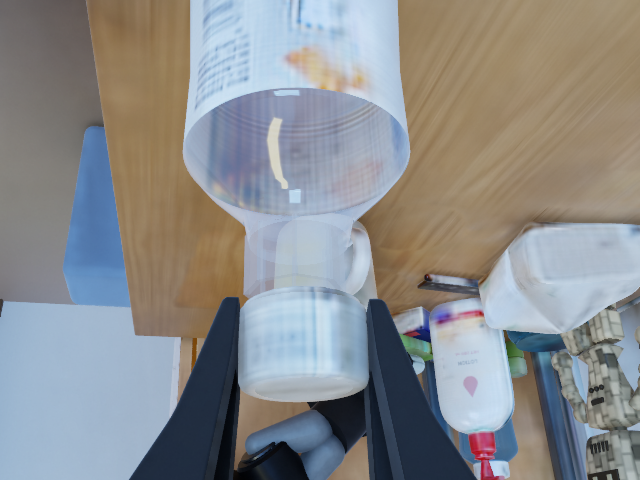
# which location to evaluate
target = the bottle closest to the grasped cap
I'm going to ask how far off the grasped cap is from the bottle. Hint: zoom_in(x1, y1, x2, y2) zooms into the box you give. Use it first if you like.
zoom_in(190, 240, 380, 430)
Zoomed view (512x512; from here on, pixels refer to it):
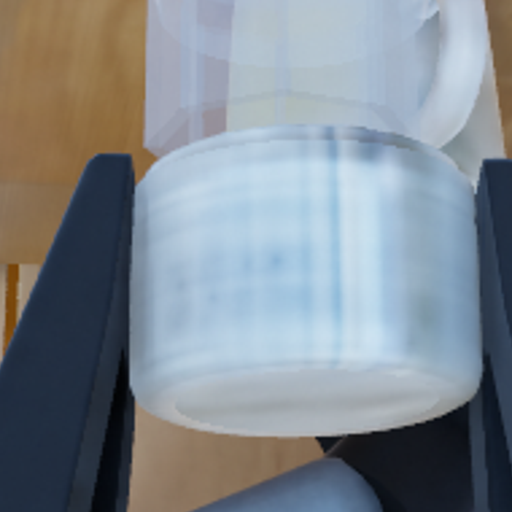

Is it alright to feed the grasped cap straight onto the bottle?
Not yet. Move the grasped cap 1.7 mm to the left and 1.8 mm further from the camera. Then slide it straight on.
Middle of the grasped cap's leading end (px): [302, 178]
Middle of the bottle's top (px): [282, 145]
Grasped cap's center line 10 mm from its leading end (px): [304, 291]
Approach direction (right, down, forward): [-0.03, -0.89, 0.45]
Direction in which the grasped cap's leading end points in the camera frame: [-0.03, -0.90, 0.44]
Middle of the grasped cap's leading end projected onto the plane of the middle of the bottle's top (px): [301, 136]
